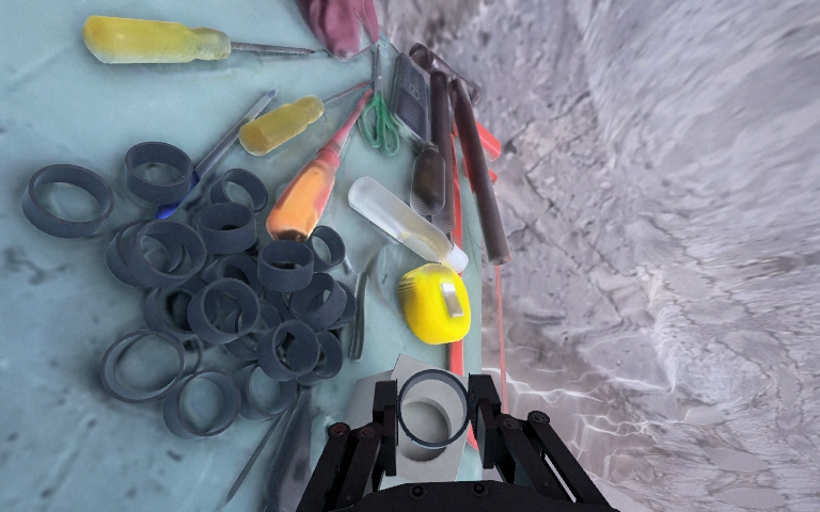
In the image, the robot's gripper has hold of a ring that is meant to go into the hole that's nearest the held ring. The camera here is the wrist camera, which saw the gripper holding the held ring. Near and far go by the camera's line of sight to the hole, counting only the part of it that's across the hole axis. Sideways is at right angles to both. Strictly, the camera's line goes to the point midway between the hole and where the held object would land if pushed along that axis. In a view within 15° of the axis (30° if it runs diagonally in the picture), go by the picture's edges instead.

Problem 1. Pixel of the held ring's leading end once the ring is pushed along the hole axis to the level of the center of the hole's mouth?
(423, 435)
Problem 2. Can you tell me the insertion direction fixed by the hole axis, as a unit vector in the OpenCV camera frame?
[-0.07, 0.60, 0.80]
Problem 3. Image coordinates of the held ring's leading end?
(432, 410)
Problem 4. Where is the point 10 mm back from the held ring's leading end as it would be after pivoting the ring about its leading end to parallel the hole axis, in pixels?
(435, 403)
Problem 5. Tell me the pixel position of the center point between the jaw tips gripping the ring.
(432, 389)
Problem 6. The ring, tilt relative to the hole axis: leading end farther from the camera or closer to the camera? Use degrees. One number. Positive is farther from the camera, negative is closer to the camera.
11
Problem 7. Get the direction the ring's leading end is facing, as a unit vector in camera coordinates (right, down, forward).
[0.01, 0.45, 0.89]
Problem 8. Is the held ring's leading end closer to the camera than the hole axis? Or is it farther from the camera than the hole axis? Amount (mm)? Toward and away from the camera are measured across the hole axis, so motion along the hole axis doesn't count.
3 mm closer
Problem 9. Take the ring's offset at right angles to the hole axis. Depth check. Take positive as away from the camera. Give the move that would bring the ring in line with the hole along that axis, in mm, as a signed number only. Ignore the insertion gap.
+3
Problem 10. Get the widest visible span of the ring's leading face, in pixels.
73
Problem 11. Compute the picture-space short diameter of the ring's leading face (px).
68
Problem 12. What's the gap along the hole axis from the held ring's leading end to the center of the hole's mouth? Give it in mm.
41 mm
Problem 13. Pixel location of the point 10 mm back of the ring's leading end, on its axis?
(433, 407)
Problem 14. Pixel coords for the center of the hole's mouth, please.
(420, 427)
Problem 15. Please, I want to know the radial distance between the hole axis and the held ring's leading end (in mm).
4
